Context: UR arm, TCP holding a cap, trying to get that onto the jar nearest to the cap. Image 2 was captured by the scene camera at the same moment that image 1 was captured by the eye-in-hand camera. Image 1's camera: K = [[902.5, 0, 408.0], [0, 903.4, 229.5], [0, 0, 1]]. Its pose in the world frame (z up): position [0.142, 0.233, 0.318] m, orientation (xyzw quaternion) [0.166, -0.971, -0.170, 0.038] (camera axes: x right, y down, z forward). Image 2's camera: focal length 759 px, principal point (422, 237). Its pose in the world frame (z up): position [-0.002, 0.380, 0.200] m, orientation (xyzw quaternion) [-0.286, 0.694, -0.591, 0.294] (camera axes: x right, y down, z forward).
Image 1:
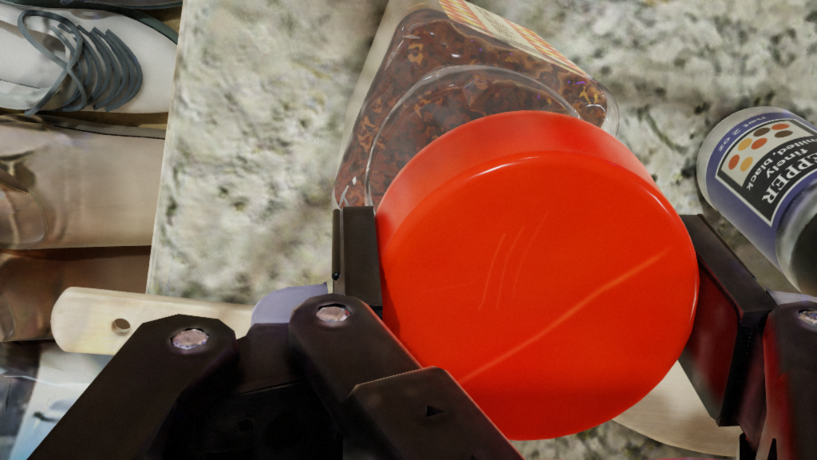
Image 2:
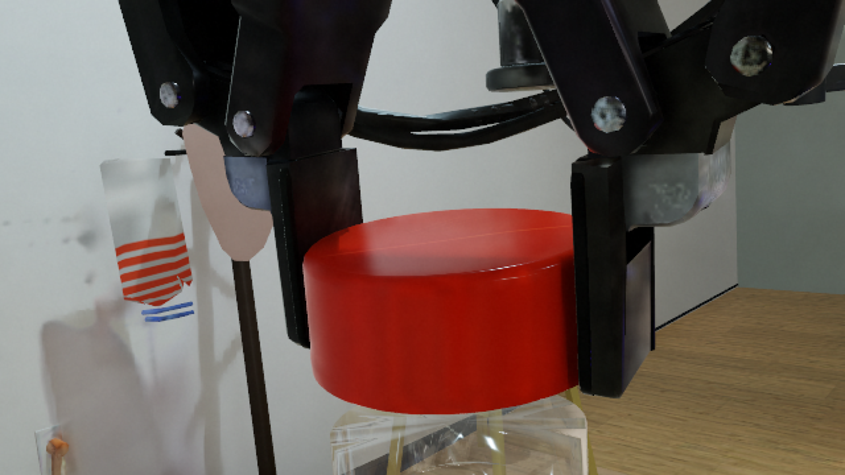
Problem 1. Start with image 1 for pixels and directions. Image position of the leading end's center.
(516, 252)
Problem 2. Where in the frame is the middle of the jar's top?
(490, 211)
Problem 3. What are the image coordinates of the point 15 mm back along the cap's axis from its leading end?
(529, 291)
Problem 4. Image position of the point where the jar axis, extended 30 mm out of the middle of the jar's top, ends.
(507, 267)
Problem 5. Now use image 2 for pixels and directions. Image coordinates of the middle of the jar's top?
(457, 421)
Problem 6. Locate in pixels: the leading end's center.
(461, 349)
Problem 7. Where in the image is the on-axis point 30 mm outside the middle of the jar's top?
(446, 271)
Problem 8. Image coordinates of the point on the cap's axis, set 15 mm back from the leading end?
(454, 272)
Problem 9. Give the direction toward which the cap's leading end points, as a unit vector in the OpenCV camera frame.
[0.09, 0.97, 0.22]
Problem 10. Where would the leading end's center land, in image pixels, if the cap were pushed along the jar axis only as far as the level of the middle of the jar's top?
(466, 428)
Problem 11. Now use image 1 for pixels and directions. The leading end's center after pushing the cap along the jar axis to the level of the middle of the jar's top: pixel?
(506, 224)
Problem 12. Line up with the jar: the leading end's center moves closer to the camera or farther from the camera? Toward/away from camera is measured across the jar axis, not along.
closer
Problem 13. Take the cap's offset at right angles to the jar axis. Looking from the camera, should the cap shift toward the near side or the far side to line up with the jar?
Near side
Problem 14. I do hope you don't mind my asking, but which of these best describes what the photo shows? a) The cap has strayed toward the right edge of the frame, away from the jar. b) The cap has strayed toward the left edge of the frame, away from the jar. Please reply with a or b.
a
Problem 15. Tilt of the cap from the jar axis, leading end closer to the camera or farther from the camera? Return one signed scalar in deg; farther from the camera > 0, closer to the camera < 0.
-5
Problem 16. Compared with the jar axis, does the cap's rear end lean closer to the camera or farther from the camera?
farther
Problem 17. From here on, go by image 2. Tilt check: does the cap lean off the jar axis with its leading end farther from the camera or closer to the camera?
farther
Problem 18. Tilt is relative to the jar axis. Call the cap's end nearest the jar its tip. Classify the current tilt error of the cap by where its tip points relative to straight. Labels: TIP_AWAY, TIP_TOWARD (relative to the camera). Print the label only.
TIP_AWAY
